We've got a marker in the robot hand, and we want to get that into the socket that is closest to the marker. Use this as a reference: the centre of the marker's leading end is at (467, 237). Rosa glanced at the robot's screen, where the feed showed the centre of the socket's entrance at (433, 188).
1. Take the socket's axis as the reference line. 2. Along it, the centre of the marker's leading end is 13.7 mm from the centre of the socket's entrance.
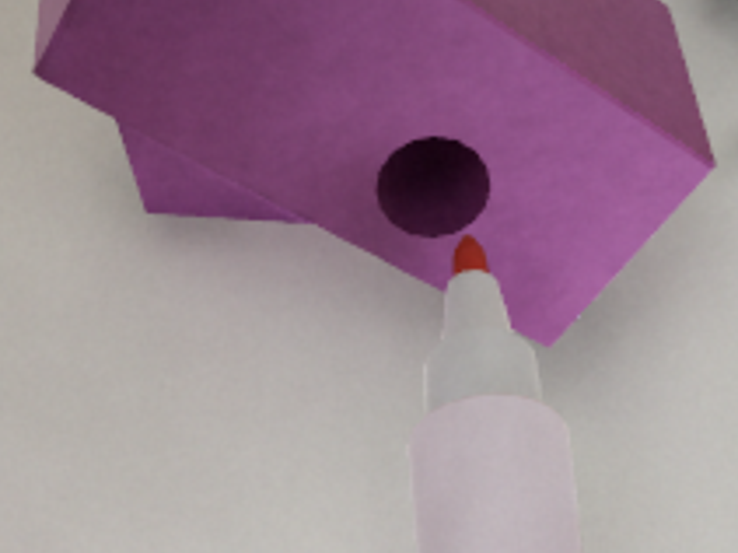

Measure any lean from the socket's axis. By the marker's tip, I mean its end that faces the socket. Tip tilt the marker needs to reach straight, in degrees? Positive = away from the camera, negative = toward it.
+11°
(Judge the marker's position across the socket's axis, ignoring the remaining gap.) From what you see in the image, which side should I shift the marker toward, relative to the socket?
The left
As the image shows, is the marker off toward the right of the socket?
Yes
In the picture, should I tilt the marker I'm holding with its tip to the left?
Yes
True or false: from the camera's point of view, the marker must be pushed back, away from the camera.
True
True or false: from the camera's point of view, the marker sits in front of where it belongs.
True
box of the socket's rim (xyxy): [376, 137, 489, 237]
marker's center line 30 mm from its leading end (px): (494, 503)
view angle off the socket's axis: 36°
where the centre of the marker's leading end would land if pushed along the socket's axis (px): (454, 151)
